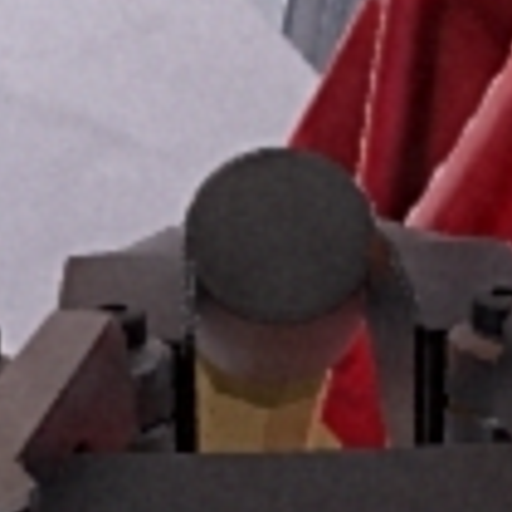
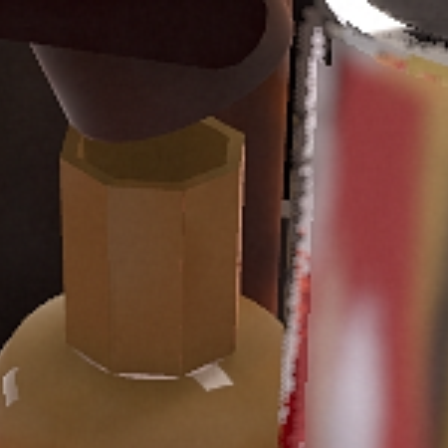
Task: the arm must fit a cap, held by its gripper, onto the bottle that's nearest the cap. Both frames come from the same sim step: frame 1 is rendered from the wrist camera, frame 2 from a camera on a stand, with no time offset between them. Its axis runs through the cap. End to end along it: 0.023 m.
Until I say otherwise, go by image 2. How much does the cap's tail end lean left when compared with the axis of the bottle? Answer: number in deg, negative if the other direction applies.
24
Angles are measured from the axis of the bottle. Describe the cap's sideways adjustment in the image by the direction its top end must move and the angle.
Right, 24°
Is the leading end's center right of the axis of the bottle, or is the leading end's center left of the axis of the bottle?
right
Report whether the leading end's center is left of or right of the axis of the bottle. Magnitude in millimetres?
right, 3 mm
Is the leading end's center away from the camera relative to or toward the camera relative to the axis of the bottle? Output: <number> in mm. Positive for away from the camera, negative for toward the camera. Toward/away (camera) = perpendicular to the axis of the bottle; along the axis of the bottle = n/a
0
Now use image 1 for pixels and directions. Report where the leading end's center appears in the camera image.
(274,303)
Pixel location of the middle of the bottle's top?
(263,356)
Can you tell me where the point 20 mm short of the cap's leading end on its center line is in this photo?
(280,241)
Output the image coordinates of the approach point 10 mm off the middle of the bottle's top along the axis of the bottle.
(274,301)
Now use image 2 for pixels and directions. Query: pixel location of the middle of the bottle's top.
(152,145)
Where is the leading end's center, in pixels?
(184,77)
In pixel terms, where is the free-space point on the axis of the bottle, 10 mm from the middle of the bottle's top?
(152,43)
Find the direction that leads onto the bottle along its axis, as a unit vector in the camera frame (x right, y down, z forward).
[-0.06, 0.78, 0.62]
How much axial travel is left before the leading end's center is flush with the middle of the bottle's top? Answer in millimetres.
7 mm
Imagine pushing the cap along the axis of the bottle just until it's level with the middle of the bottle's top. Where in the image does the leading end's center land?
(183,145)
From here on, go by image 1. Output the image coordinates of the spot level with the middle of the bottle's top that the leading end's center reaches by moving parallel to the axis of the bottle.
(266,339)
